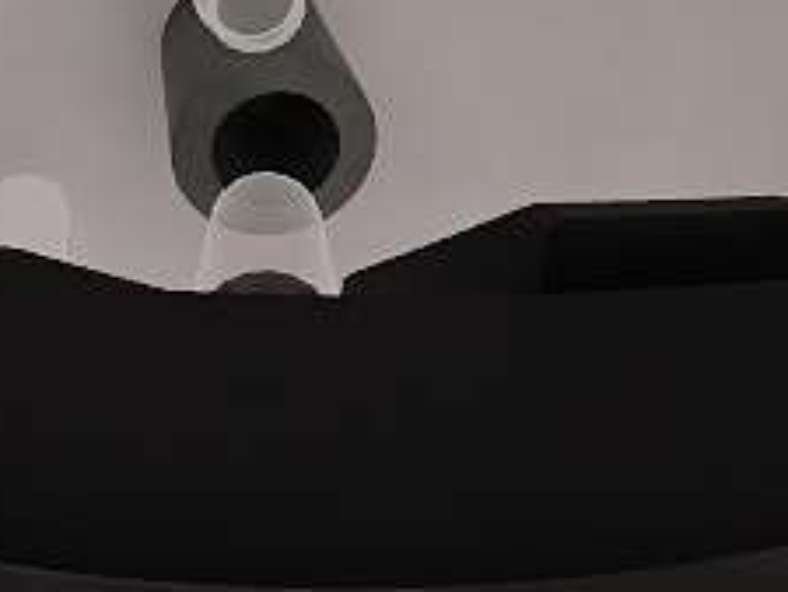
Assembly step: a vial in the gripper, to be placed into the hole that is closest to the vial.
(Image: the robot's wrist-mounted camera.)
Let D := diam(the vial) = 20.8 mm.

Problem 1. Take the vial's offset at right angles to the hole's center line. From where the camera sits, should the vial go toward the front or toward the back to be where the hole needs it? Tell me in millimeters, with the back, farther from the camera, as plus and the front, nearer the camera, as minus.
-13.1 mm
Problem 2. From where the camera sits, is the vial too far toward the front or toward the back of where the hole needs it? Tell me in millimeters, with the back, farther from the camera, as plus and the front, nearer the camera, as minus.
+13.1 mm
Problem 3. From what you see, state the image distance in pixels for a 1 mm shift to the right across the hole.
5.4
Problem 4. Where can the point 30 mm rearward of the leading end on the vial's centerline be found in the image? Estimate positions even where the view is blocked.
(265, 274)
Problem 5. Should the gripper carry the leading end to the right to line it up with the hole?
yes
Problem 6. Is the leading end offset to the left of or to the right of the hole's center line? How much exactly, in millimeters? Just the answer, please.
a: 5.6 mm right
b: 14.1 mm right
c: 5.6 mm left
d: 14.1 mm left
c
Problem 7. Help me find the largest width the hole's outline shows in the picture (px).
131 px
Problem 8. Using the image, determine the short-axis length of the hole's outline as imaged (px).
112 px
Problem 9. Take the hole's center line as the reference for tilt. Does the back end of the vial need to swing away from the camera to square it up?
Yes
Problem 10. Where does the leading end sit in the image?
(265, 224)
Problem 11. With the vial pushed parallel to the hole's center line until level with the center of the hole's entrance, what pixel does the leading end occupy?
(263, 214)
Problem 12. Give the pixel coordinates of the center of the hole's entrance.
(275, 150)
